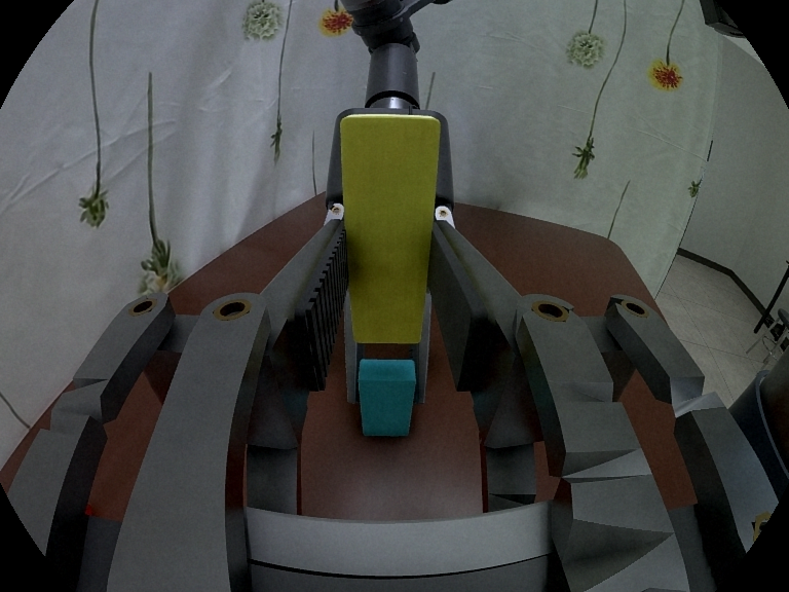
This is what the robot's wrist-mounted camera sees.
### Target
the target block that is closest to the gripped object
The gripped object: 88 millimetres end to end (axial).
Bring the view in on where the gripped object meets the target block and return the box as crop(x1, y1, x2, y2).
crop(170, 30, 600, 460)
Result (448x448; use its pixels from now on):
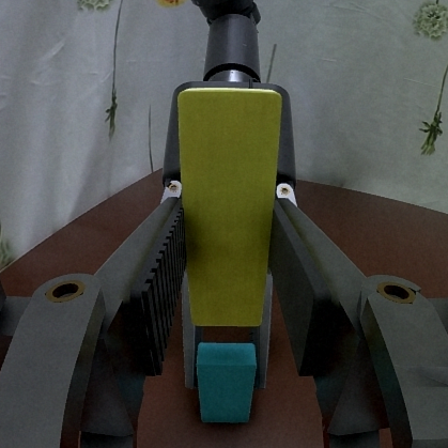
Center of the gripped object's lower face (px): (226, 315)
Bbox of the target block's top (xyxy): [196, 341, 256, 364]
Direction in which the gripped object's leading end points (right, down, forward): [-0.02, 0.79, 0.61]
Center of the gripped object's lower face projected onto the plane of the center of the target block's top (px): (225, 354)
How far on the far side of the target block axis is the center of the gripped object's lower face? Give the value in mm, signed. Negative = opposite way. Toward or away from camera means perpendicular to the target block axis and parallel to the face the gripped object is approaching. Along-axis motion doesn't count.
-0.7
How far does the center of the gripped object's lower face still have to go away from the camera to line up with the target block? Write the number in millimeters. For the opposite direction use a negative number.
0.7
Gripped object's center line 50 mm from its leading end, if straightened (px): (229, 205)
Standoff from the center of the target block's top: 25.7 mm
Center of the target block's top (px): (226, 353)
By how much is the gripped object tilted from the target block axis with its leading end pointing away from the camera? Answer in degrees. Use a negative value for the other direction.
1
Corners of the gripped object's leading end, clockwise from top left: (194, 304), (258, 305), (260, 327), (192, 326)
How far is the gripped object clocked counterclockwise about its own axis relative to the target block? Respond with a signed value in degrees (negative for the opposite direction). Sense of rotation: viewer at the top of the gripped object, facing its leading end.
-1
